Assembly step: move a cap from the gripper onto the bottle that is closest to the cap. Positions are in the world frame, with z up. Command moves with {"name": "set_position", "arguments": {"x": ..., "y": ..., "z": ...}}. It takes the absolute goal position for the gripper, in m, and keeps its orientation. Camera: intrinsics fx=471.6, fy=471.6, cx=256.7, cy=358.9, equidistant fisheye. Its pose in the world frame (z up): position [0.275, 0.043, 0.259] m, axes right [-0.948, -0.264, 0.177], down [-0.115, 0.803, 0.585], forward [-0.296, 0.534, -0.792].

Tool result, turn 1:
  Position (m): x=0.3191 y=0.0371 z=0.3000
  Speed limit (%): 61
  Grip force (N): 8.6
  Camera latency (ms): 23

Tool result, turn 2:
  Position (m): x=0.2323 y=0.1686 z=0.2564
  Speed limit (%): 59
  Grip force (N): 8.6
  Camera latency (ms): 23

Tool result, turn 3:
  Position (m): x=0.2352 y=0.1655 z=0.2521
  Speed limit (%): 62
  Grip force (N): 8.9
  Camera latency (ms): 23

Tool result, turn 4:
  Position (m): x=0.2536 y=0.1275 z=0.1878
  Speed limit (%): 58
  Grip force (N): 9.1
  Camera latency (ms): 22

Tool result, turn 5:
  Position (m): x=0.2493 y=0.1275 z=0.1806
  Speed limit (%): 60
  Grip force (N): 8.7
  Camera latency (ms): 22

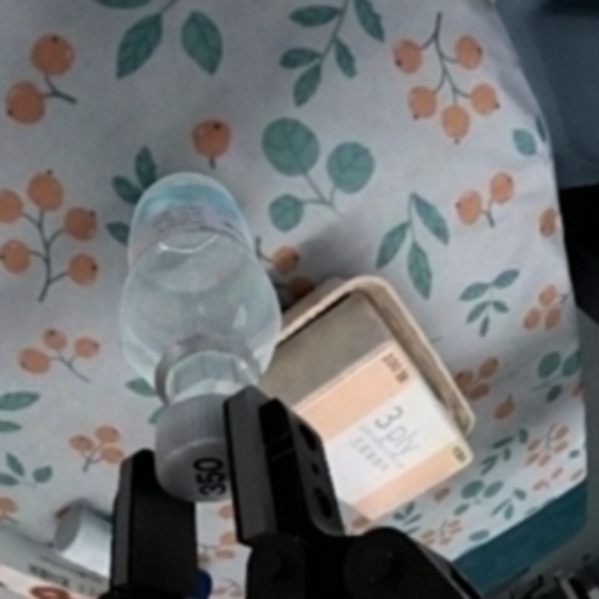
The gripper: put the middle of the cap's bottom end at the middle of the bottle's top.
{"name": "set_position", "arguments": {"x": 0.2477, "y": 0.1267, "z": 0.1742}}

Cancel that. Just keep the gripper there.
{"name": "set_position", "arguments": {"x": 0.2493, "y": 0.1275, "z": 0.1806}}
